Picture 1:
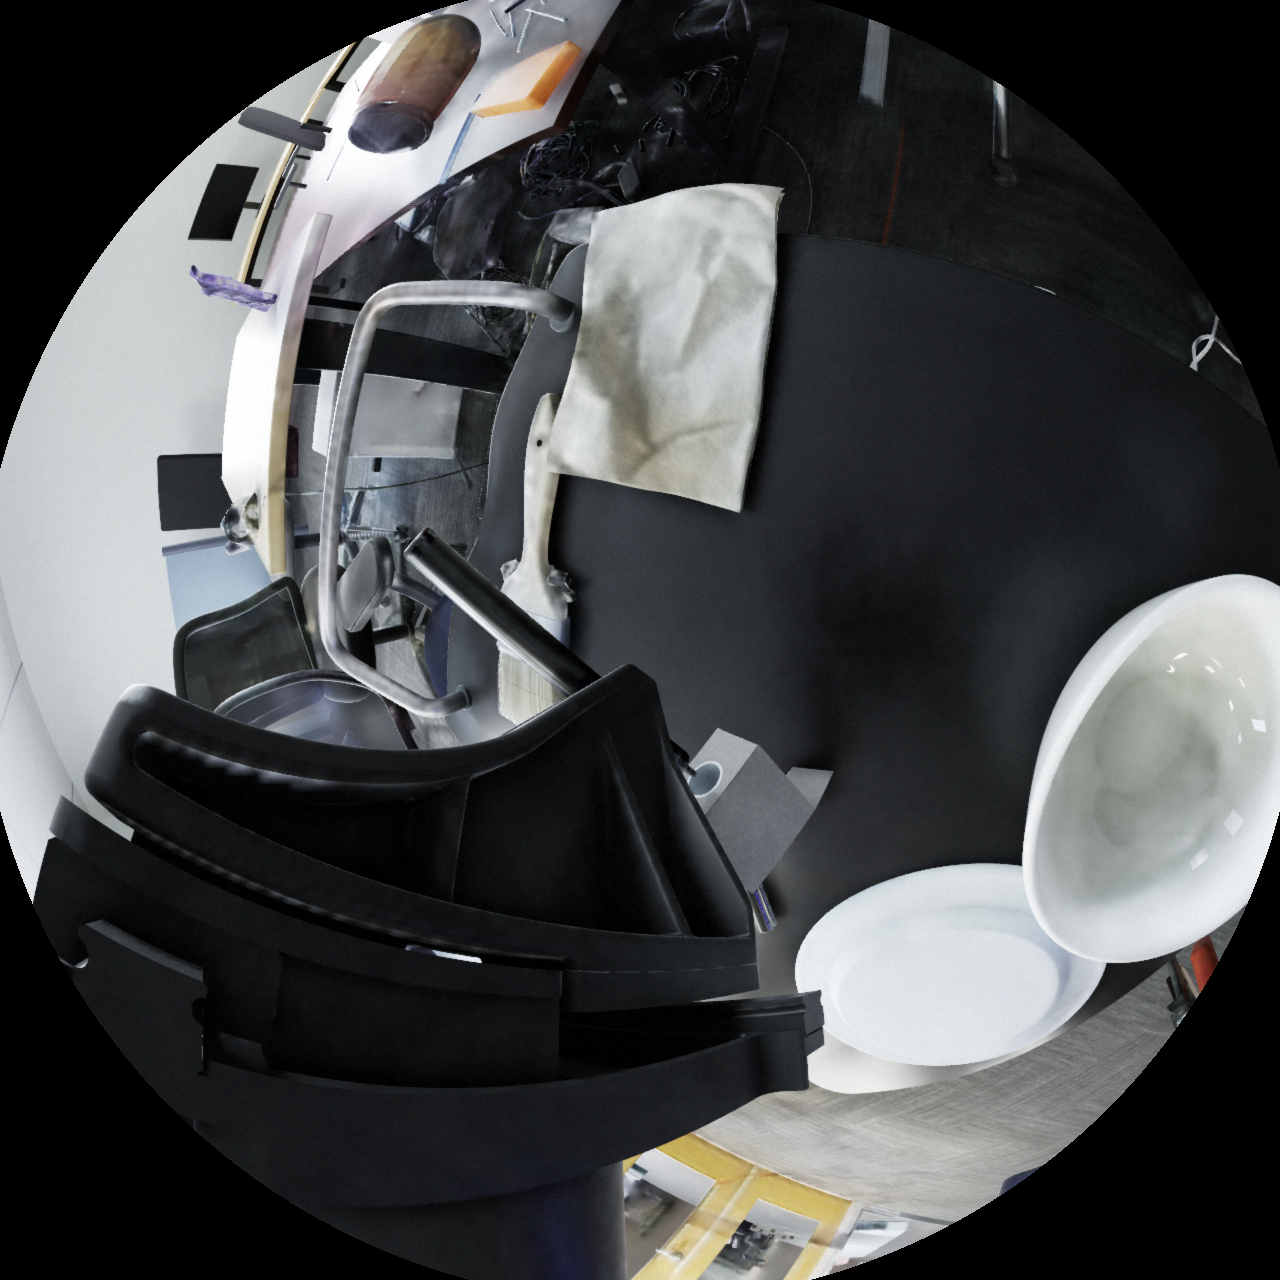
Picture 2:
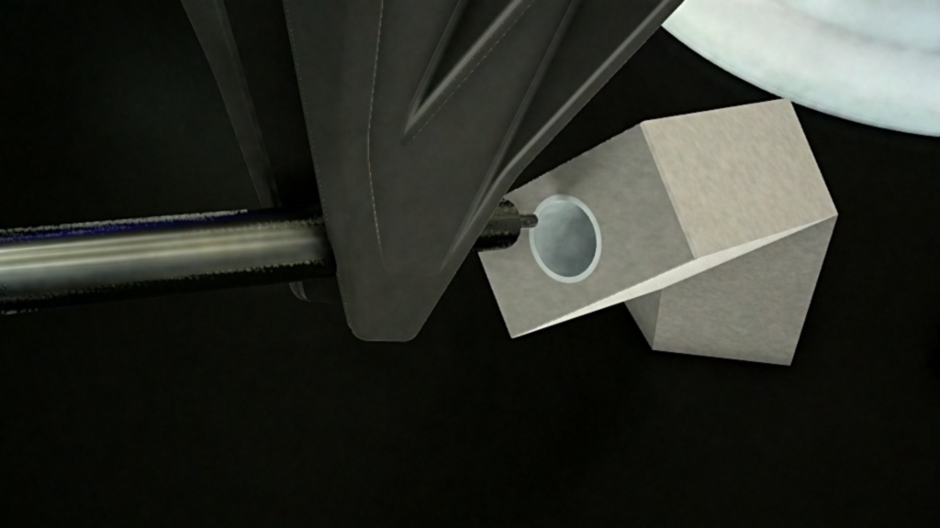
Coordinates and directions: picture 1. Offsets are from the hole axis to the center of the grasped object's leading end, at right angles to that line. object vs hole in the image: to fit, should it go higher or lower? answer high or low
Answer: high
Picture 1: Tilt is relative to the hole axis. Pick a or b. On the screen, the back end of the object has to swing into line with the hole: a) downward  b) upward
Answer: b
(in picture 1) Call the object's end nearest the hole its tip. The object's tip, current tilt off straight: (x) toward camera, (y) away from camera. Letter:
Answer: y
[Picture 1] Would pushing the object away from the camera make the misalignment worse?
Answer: No
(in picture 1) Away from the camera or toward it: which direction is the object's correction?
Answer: Away from the camera.
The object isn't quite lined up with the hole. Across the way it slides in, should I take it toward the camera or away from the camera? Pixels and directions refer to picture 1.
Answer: away
